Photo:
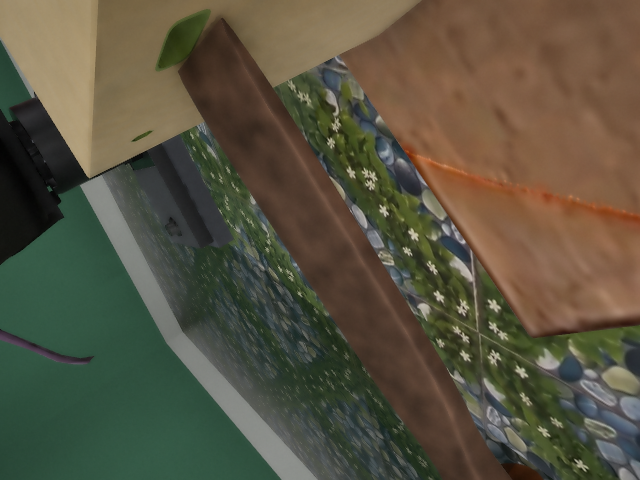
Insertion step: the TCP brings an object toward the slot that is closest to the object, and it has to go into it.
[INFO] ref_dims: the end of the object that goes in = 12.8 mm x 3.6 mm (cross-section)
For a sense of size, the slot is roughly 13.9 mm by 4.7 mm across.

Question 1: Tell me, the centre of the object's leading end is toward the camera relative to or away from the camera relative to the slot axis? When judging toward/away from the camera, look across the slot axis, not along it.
away
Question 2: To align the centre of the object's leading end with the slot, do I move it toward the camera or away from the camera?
toward
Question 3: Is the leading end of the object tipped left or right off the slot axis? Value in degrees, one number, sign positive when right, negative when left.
-3
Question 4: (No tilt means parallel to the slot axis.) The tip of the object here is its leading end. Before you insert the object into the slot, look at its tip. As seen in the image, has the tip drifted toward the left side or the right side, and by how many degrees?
The left side, 3 degrees
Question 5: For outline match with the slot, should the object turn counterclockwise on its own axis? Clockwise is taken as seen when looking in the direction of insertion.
yes
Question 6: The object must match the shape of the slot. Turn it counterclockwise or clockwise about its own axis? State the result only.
counterclockwise
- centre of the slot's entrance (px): [180, 43]
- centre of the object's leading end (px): [198, 46]
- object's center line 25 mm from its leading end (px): [310, 223]
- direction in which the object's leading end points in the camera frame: [-0.53, -0.83, -0.16]
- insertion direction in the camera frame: [-0.48, -0.86, -0.15]
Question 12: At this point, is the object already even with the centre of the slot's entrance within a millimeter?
yes
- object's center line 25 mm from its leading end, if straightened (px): [301, 229]
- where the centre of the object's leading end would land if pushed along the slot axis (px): [194, 39]
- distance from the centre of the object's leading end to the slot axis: 2.3 mm
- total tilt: 3 deg
